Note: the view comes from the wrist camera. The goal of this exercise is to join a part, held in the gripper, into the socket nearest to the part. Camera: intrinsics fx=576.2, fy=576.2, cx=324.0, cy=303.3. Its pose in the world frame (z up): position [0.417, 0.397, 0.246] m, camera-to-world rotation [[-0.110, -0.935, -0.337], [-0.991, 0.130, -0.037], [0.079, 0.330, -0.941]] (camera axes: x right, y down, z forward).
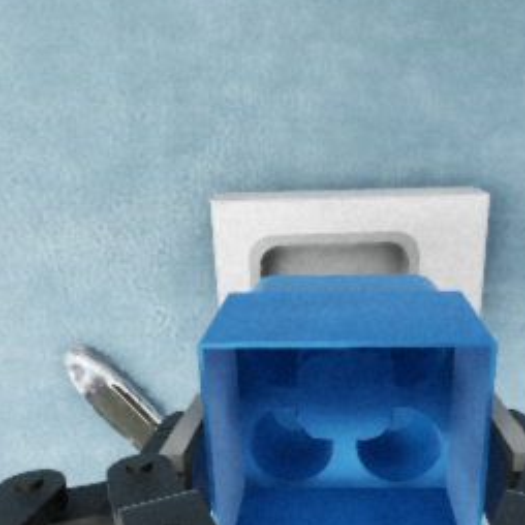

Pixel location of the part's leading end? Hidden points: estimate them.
(344, 364)
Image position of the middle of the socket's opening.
(335, 314)
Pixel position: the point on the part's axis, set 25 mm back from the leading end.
(345, 401)
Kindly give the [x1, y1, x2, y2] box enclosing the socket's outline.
[258, 241, 409, 383]
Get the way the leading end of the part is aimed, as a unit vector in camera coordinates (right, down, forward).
[0.02, -0.32, 0.95]
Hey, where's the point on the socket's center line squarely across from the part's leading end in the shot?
(353, 378)
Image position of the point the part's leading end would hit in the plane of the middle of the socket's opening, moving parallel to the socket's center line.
(328, 303)
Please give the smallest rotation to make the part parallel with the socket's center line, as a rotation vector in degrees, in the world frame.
[6, -1, 0]
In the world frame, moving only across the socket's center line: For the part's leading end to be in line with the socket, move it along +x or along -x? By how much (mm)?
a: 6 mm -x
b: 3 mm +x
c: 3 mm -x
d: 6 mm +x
a
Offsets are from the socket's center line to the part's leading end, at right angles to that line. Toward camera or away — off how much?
6 mm toward the camera.
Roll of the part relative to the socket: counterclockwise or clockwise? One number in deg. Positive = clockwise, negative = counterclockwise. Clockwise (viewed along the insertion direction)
0
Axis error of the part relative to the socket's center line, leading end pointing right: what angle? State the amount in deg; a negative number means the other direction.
+5
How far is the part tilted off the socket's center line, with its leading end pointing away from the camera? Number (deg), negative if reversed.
+2
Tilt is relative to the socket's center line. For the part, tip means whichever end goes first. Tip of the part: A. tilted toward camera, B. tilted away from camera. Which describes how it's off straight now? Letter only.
B
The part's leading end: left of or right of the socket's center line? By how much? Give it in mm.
2 mm left
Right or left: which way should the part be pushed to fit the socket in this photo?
It should be pushed to the right.
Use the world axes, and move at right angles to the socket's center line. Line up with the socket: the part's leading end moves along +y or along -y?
-y
